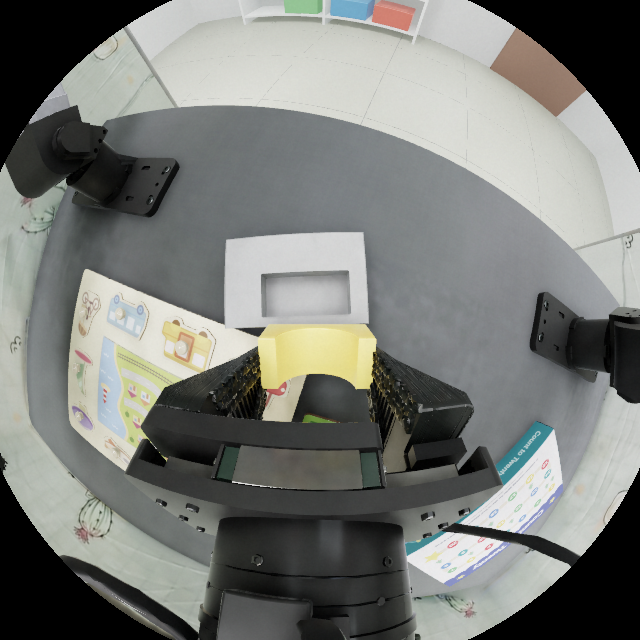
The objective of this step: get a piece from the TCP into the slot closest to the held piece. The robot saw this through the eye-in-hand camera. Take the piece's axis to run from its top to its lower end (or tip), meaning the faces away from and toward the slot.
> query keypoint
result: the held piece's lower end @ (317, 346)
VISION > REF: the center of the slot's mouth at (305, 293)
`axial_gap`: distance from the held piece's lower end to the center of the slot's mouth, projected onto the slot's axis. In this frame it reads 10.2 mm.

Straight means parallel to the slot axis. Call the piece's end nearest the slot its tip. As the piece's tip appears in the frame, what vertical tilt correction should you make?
Tip tilted down

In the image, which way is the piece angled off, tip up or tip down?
Tip up
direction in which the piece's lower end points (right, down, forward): [-0.01, -0.23, 0.97]

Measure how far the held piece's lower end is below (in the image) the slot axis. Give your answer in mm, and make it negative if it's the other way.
33.6
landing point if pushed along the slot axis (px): (317, 345)

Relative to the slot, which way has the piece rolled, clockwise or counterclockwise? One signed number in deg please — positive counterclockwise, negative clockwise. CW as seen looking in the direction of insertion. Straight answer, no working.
-2

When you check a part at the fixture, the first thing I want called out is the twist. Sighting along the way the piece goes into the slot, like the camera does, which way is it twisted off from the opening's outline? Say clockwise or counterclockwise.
clockwise
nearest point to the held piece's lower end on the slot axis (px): (304, 291)
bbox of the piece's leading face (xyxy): [268, 323, 365, 367]
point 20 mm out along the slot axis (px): (303, 288)
